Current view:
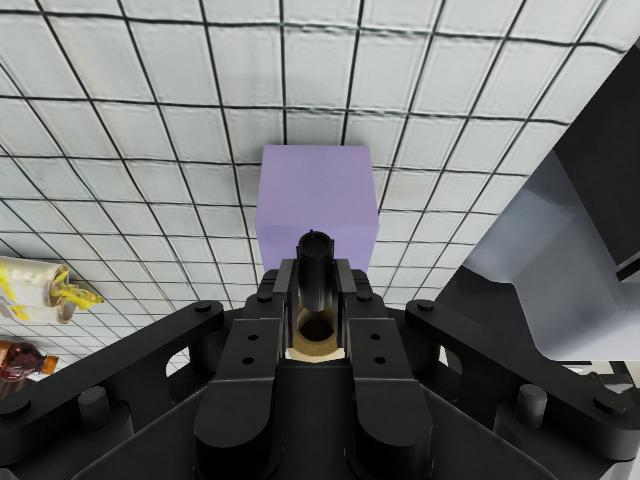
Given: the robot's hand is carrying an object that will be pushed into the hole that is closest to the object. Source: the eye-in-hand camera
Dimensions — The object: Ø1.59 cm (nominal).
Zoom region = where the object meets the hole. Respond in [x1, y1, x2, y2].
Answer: [230, 210, 370, 350]
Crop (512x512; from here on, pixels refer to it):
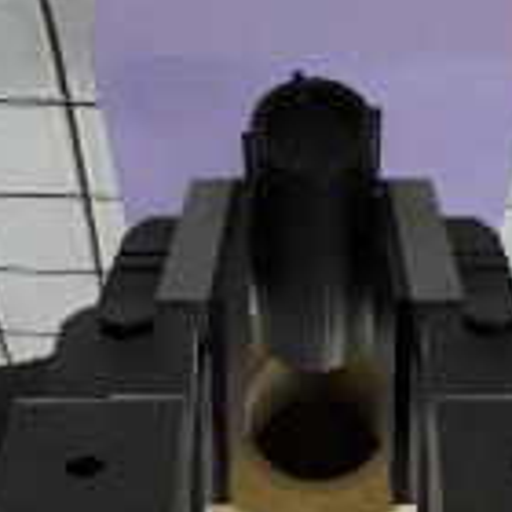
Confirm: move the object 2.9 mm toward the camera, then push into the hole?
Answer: Not yet. Tilt the object's rear end 5 deg toward the camera, pivoting on its leading end. Then make that move, and slide it straight in.
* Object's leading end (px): [313, 318]
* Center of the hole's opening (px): [317, 410]
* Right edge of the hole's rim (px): [388, 411]
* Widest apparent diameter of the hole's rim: 143 px
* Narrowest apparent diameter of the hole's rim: 137 px
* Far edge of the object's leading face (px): [313, 267]
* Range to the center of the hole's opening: 19.9 cm
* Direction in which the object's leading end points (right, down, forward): [-0.01, 0.63, 0.78]
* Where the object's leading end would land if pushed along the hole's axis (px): [313, 391]
